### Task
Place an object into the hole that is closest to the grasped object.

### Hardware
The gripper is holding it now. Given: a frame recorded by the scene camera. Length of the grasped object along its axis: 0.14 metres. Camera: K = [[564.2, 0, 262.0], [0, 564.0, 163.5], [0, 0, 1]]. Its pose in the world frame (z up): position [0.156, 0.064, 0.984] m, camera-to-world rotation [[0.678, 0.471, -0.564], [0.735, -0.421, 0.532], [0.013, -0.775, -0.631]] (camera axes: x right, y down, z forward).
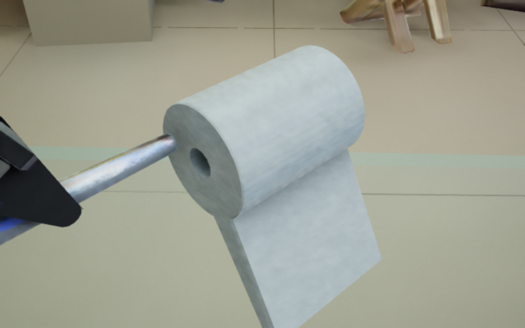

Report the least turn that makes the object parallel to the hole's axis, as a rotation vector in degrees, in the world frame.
[0, 0, 0]

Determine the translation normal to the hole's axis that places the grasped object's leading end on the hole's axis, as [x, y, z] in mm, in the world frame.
[6.5, 0.0, -8.8]

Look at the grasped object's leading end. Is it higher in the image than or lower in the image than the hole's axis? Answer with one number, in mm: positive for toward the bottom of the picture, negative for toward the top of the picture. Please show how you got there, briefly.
Leading end at [173, 140], hole at [200, 163]
Gap along the axis ≈ 5.6 mm
Pushed straight in, it lands at [186, 134]
Its miss has a component of 31.7 px toward the top of the picture
Scale that way ≈ 2.92 px/mm
Offset = 31.7 / 2.92 = 10.9 mm
So: -10.9

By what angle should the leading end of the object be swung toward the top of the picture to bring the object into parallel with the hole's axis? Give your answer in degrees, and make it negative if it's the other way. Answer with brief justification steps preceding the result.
Leading end at [173, 140]
50 mm back along its center line: [32, 210]
If it were straight, that would be at [31, 210]
The difference has a component of 0.4 px toward the bottom of the picture
At about 3.48 px/mm, that's 0.4 / 3.48 = 0.1 mm
Its back end leans asin(0.1 / 50) = 0° that way
So: 0

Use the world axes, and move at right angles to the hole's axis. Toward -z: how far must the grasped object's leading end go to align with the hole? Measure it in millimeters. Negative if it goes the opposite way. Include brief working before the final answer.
Move toward the bottom of the picture ≈ 10.8 mm, along [0.68, 0.00, -0.73]
Move away from the viewer ≈ 1.2 mm, along [-0.73, 0.00, -0.68]
z: 10.8 × -0.73 + 1.2 × -0.68 = -8.7 mm
So: 8.7

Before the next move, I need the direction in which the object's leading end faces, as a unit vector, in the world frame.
[0.00, 1.00, 0.00]

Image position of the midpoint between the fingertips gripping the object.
[70, 211]

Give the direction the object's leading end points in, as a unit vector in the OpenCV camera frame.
[0.73, -0.42, 0.54]

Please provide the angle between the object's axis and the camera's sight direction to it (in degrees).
64 deg

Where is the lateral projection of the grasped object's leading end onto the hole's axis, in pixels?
[187, 170]
